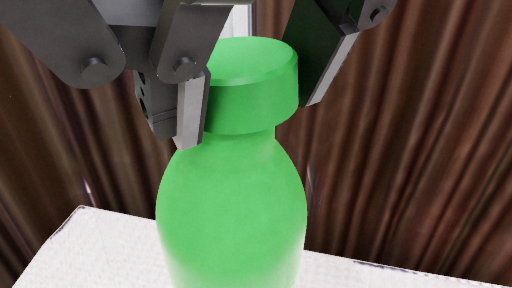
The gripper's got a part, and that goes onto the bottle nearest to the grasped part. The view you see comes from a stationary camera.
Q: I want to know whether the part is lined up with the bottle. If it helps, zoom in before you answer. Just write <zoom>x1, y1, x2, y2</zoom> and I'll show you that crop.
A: <zoom>110, 0, 360, 250</zoom>
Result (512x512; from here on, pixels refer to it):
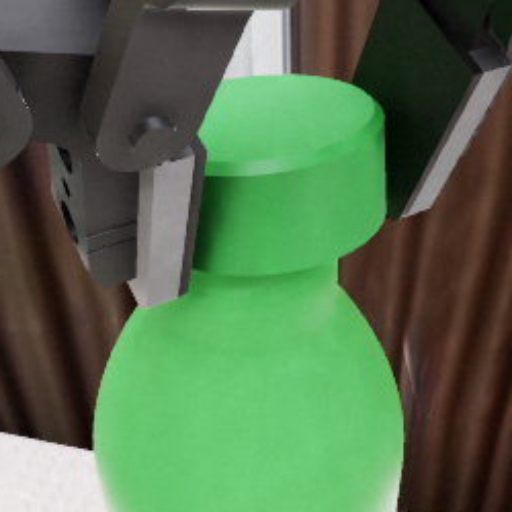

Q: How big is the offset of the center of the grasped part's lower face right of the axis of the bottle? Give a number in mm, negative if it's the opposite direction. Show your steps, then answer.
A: Leading end at (266, 212), bottle at (240, 232)
Gap along the axis ≈ 4.5 mm
Pushed straight on, it lands at (266, 234)
Its miss has a component of 26.4 px right
Scale that way ≈ 5.84 px/mm
Offset = 26.4 / 5.84 = 4.5 mm
=> 4.5

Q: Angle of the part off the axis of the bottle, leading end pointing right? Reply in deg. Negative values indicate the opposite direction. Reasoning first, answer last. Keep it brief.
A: Leading end at (266, 212)
10 mm back along its center line: (260, 157)
If it were straight, that would be at (265, 161)
The difference has a component of 4.6 px left
At about 6.24 px/mm, that's 4.6 / 6.24 = 0.7 mm
Its back end leans asin(0.7 / 10) = 4° that way, so its leading end points right
=> 4

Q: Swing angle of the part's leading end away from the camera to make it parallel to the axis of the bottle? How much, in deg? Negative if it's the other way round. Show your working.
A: If it were straight, the part would be seen about 55° from end-on
It's seen about 63° from end-on
Its back end leans 63 - 55 = 8° away from the camera, so its leading end points toward the camera
=> 8

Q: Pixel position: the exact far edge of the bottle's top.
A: (239, 178)

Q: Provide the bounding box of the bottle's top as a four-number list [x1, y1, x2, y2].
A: [143, 179, 336, 295]

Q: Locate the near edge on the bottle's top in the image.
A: (240, 296)

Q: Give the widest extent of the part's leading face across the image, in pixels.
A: 240

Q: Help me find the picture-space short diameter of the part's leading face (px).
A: 110

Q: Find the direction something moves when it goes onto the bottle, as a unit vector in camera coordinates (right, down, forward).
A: [-0.01, 0.75, 0.66]

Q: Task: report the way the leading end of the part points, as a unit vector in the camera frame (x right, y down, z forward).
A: [0.07, 0.84, 0.54]

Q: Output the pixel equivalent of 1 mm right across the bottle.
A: 5.8
